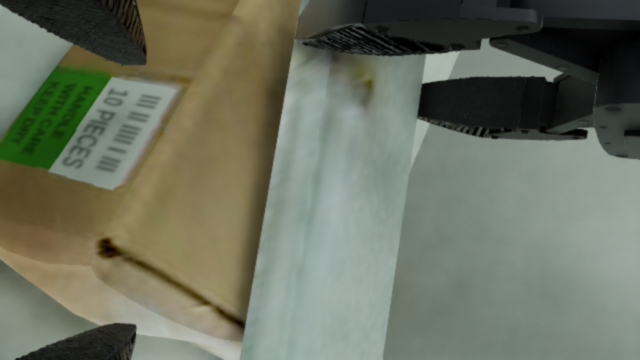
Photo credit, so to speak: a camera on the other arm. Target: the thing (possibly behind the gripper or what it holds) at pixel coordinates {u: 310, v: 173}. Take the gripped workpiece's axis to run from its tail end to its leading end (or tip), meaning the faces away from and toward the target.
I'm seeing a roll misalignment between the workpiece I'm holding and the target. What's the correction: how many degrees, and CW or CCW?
24.1° CW

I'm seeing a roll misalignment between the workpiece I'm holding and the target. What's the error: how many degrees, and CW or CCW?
24.1° CCW

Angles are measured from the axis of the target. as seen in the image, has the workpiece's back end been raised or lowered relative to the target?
it's been lowered.

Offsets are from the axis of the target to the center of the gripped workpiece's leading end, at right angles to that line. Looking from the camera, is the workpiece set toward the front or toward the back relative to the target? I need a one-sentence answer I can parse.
It is set toward the front.

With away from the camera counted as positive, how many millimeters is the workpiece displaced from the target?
-16.8 mm

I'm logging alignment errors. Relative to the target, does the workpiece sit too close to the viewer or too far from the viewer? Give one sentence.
It sits too close to the viewer.

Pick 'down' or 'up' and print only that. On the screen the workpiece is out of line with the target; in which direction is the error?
down

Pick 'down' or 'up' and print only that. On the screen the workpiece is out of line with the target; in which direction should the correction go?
up
